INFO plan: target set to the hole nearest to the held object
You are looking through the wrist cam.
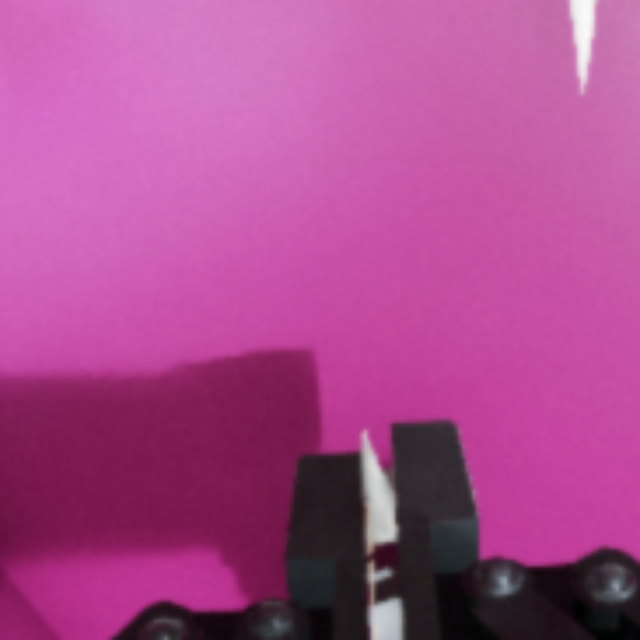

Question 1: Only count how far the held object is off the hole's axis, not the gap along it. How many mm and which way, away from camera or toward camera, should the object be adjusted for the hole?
2.1 mm away from the camera.

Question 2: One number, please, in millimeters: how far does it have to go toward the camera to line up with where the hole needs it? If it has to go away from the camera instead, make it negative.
-2.1 mm

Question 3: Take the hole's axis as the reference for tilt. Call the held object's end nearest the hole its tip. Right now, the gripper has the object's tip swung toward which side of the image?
Left

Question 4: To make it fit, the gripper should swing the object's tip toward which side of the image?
Right

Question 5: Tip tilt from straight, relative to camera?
8° away from the camera.

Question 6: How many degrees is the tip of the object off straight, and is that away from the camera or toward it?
8°, away from the camera

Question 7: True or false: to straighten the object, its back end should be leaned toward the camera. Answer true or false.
false

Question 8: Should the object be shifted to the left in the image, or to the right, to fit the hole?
It should be shifted to the left.

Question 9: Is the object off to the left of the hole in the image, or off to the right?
It's off to the right.

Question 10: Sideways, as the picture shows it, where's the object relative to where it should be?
Too far right
